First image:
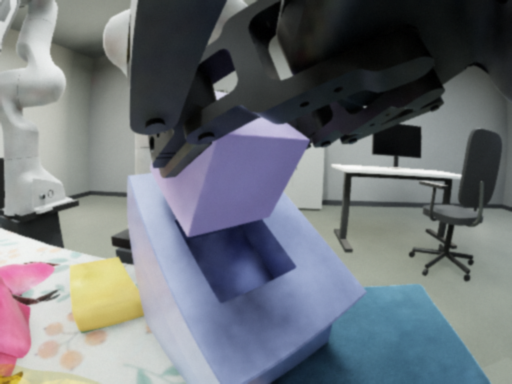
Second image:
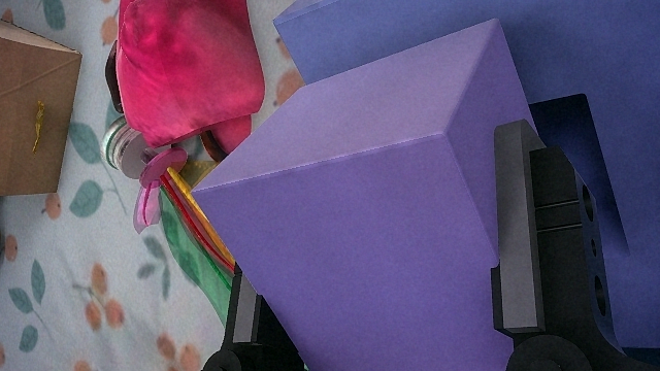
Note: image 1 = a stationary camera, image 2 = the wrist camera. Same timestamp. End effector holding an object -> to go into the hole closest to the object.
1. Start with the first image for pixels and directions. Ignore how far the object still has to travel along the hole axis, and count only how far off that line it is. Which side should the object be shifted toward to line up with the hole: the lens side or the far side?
the lens side
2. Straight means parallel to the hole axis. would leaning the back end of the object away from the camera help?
no
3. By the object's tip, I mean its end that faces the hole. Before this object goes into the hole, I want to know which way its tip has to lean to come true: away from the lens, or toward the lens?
Away from the lens
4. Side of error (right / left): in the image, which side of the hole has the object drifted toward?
Left
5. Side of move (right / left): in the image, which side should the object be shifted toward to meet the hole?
Right
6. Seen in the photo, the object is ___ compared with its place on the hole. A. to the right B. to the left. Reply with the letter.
B
